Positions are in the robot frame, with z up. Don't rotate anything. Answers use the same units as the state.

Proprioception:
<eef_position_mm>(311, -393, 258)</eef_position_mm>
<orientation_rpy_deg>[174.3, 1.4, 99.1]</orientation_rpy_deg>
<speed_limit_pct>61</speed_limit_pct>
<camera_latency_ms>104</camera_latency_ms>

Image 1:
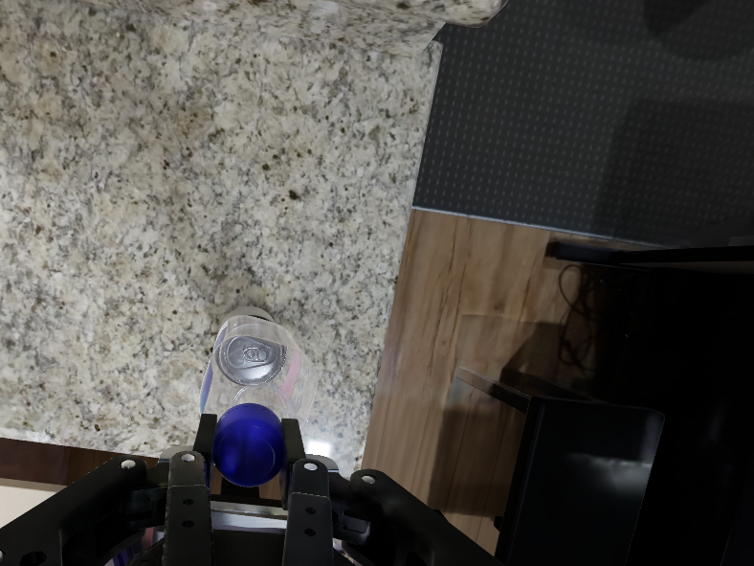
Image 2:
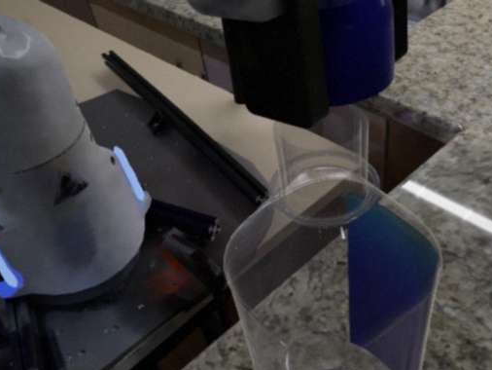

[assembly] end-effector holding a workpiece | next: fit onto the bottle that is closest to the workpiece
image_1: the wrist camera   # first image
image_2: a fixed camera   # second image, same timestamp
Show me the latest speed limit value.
61%
